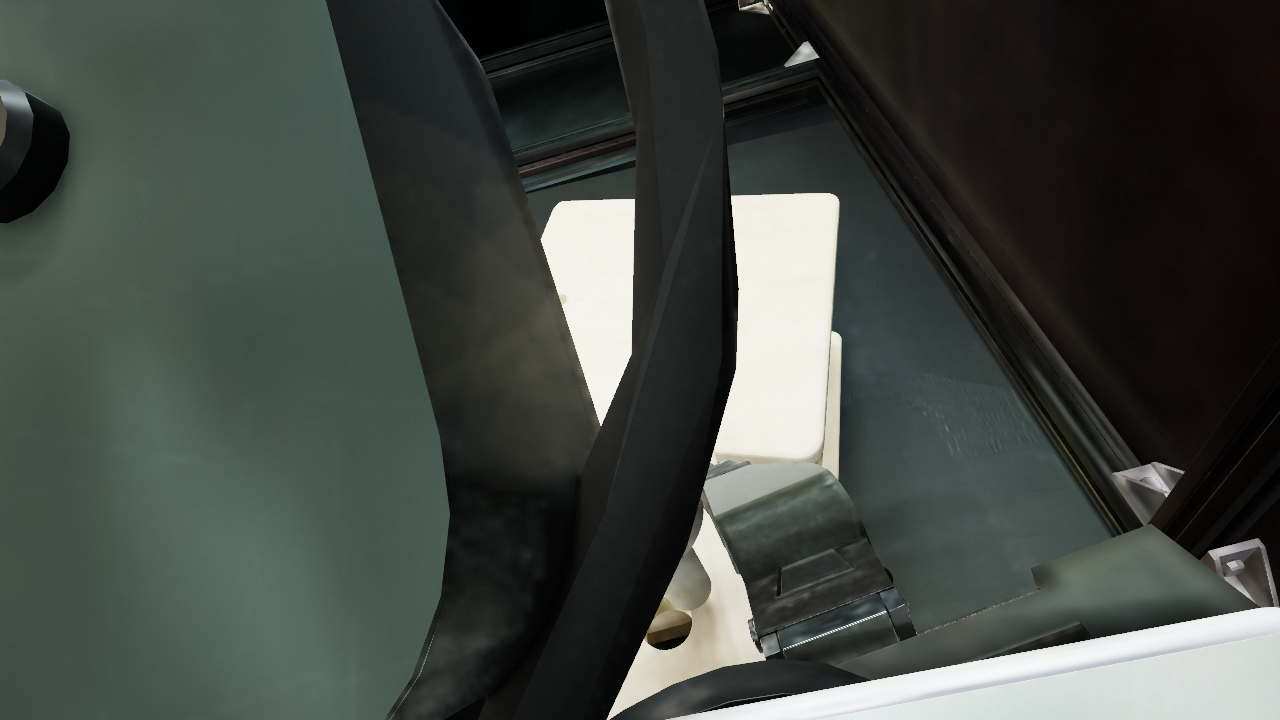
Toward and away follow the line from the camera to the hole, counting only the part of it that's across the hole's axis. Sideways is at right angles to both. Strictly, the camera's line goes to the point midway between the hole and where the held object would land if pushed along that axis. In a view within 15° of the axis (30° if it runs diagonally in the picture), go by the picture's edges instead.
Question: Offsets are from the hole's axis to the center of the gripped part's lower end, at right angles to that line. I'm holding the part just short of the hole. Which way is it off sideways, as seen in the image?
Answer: Right.

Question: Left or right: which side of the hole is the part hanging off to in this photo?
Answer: right

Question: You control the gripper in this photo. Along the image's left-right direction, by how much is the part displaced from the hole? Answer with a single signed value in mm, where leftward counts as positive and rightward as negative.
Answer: -10.9 mm

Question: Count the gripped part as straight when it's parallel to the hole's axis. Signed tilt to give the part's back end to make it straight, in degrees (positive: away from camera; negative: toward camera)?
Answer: -4°

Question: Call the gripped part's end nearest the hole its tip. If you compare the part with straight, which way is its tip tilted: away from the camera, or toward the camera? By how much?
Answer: Toward the camera, 4 degrees

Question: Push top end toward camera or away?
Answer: toward

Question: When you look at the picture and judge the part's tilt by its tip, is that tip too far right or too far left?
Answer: The tip is too far right.

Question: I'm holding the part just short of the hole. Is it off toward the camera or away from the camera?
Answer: It's off away from the camera.
